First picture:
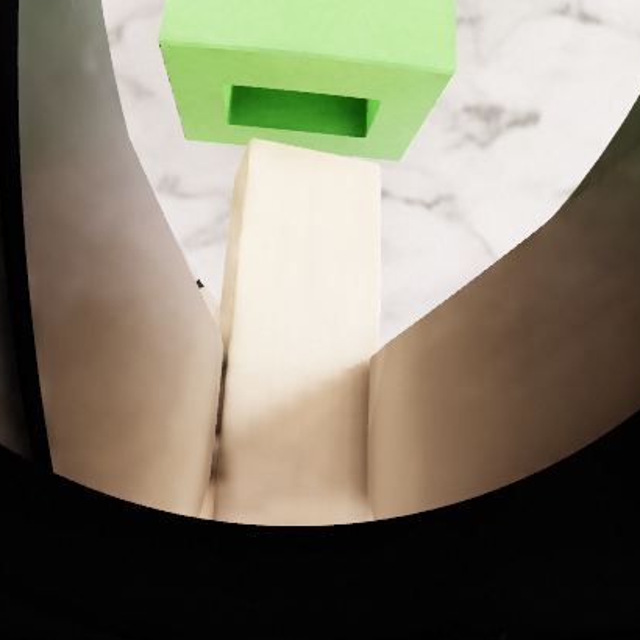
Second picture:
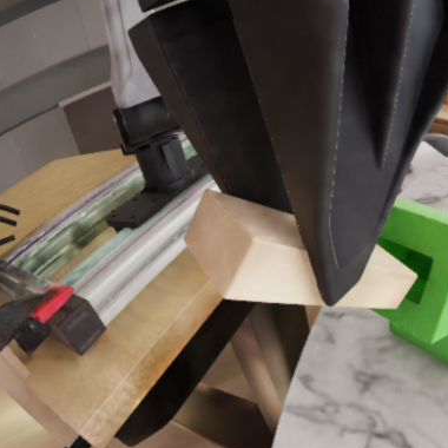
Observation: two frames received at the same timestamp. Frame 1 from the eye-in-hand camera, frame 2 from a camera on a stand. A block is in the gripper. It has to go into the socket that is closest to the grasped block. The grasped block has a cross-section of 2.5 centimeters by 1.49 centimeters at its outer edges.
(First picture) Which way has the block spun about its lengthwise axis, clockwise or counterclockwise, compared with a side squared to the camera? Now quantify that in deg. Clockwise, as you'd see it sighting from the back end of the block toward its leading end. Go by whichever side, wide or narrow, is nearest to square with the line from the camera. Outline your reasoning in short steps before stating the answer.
Across its leading end, its midline runs from [241, 156] to [366, 181]
Square to the camera, that would run from [240, 165] to [370, 173]
So it's rolled about 15° clockwise
Answer: 15° clockwise
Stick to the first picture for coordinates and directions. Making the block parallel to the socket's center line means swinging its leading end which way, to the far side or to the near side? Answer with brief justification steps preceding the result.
If it were straight, the block would be seen about 71° from end-on
It's seen about 58° from end-on
Its back end leans 71 - 58 = 13° to the near side, so its leading end points to the far side
Answer: near side
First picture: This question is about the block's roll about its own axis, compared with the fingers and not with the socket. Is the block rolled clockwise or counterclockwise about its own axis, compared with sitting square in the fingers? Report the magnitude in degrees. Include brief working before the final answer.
Across its leading end, its midline runs from [241, 156] to [366, 181]
Square in the fingers, that would run from [240, 163] to [370, 174]
So it's rolled about 12° clockwise
Answer: 12° clockwise
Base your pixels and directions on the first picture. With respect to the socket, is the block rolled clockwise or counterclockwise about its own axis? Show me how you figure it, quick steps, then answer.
Across its leading end, its midline runs from [241, 156] to [366, 181]
Matched to the socket, that would run from [240, 163] to [370, 175]
So it's rolled about 12° clockwise
Answer: clockwise
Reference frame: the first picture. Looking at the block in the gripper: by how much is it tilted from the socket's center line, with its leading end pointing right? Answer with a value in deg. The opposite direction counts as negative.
-1
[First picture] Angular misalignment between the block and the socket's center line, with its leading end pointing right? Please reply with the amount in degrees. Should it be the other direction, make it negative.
-1
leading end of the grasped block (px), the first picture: [305, 169]
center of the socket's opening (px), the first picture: [299, 112]
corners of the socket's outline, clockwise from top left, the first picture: [222, 83], [382, 100], [365, 138], [226, 124]
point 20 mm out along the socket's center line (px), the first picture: [290, 210]
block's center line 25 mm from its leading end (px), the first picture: [298, 292]
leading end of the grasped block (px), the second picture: [383, 273]
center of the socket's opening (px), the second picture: [396, 268]
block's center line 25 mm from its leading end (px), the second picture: [344, 265]
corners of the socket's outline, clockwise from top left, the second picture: [373, 233], [433, 258], [419, 305], [362, 276]
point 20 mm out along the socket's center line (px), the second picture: [365, 273]
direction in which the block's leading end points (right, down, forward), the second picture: [0.67, 0.16, 0.72]
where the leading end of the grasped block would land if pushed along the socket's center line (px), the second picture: [400, 270]
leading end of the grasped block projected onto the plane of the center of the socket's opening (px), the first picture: [310, 113]
